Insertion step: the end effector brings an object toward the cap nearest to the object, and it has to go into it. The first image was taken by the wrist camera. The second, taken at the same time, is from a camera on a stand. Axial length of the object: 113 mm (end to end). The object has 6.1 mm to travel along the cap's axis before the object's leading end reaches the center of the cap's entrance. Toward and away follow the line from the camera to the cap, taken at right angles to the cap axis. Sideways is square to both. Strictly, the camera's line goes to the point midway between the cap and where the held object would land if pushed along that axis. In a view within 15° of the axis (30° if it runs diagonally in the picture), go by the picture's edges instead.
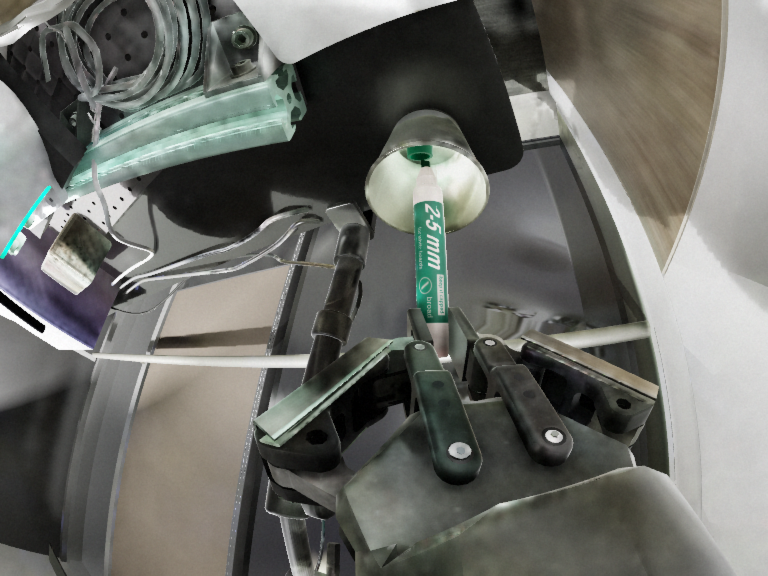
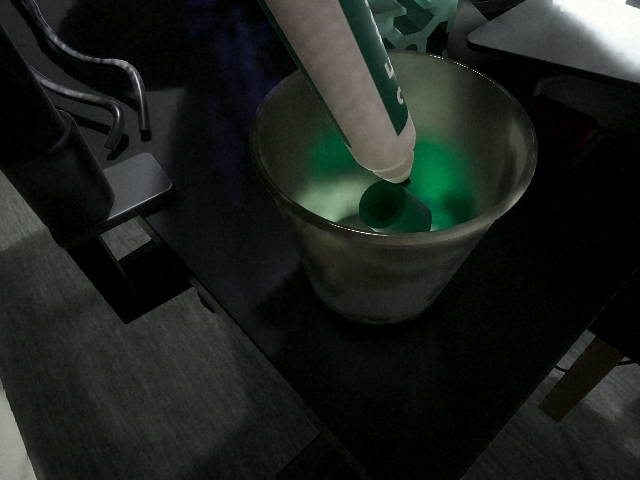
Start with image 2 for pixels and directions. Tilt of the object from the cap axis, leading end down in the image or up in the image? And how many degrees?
Down, 10°

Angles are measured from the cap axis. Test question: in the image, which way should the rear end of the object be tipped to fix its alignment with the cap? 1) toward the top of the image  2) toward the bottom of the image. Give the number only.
2

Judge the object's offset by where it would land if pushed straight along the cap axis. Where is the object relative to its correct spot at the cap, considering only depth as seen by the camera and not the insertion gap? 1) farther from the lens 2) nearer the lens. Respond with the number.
2

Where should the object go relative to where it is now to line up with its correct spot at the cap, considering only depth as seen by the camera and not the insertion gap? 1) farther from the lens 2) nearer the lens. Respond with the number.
1

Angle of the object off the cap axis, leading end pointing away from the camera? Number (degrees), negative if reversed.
3

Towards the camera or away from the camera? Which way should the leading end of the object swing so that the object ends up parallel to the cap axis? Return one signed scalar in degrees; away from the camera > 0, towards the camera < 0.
-3
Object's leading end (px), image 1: [424, 160]
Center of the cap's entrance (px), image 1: [420, 156]
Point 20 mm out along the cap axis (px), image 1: [421, 186]
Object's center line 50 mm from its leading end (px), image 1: [428, 239]
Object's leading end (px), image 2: [402, 182]
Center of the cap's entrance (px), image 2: [381, 203]
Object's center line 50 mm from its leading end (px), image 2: [343, 62]
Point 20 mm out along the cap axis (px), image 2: [350, 178]
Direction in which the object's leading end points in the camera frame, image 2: [0.39, 0.39, 0.84]
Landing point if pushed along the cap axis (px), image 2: [410, 190]
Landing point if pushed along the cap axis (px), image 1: [423, 150]
